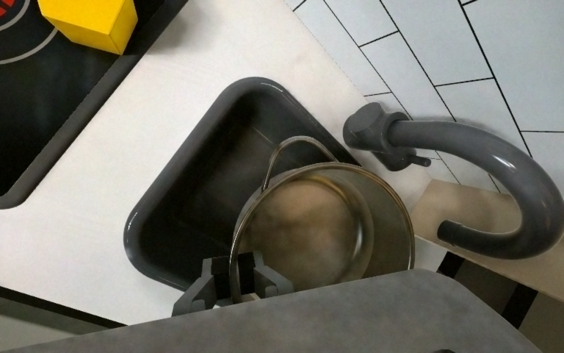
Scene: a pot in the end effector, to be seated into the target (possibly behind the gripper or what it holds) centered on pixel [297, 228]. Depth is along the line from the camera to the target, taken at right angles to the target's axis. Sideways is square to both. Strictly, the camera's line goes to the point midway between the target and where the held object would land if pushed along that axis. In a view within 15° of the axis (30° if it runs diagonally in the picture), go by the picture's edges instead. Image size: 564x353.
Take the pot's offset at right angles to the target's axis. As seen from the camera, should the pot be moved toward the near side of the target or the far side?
far
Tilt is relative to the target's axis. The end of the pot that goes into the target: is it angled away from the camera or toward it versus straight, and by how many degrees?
Away from the camera, 11.6°
